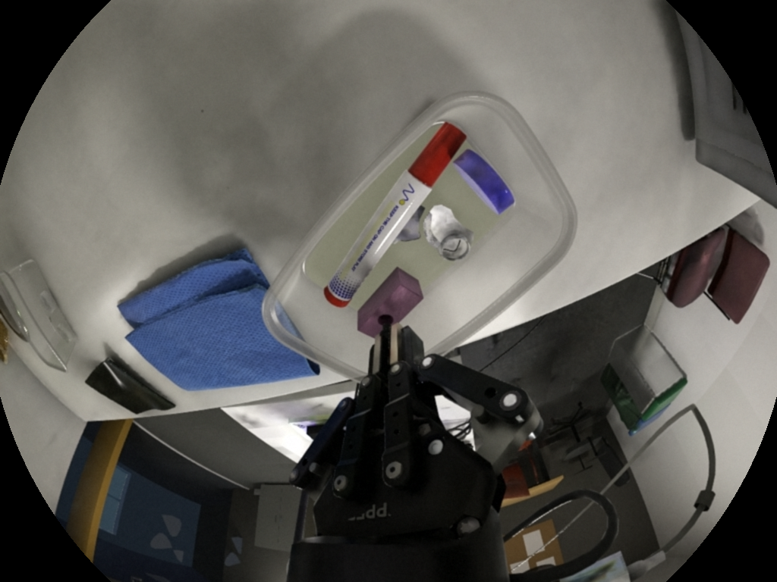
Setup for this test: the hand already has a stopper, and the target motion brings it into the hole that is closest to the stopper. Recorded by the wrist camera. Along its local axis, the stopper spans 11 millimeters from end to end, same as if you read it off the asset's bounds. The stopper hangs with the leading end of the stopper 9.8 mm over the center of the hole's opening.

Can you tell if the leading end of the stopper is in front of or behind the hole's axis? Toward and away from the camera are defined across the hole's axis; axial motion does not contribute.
In front

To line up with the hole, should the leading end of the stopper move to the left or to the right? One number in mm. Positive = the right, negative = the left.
-0.3

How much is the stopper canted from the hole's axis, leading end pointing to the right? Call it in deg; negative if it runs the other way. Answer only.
-1

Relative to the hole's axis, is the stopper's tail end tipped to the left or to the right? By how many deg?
Right, 1°
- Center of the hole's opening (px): [385, 320]
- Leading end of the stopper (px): [386, 326]
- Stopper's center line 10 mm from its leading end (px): [387, 336]
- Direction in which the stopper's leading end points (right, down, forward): [-0.09, -0.54, 0.84]
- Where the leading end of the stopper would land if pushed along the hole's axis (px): [385, 316]
